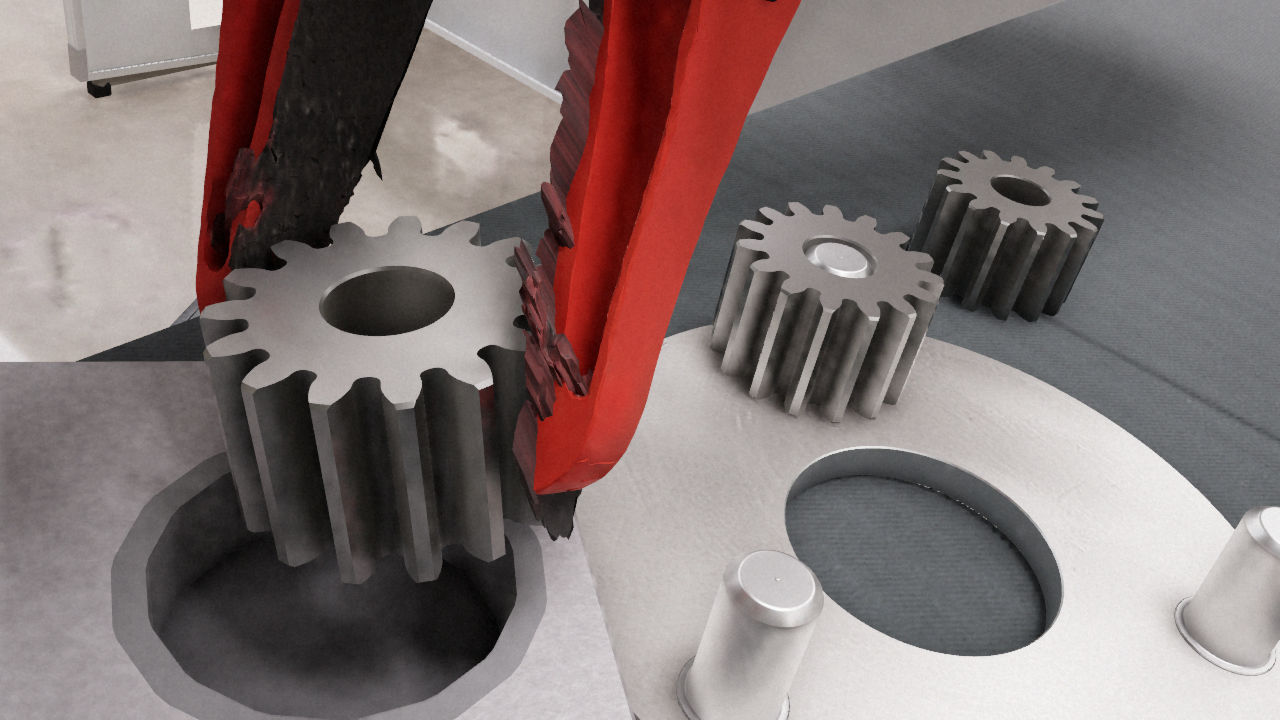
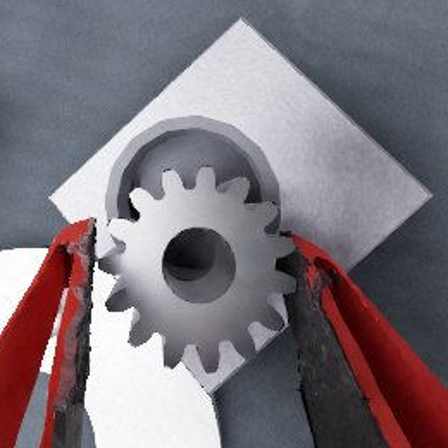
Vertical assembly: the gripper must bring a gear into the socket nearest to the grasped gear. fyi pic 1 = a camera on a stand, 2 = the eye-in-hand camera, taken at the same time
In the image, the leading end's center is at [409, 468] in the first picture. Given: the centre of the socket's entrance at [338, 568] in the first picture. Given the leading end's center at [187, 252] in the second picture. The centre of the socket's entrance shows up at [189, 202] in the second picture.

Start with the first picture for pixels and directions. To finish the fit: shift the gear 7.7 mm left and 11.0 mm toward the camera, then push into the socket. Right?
No. Tilt the gear's rear end 10° right and 3° toward the camera, pivoting on its leading end. Then make that move, and guide it straight in.
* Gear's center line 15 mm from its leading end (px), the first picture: [396, 373]
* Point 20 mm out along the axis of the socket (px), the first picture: [345, 447]
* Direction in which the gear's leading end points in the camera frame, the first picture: [-0.01, 0.82, 0.57]
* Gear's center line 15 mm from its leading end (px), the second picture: [193, 258]
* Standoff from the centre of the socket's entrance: 7.3 mm
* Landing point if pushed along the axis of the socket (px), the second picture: [189, 248]
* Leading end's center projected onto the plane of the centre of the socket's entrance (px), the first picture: [405, 509]
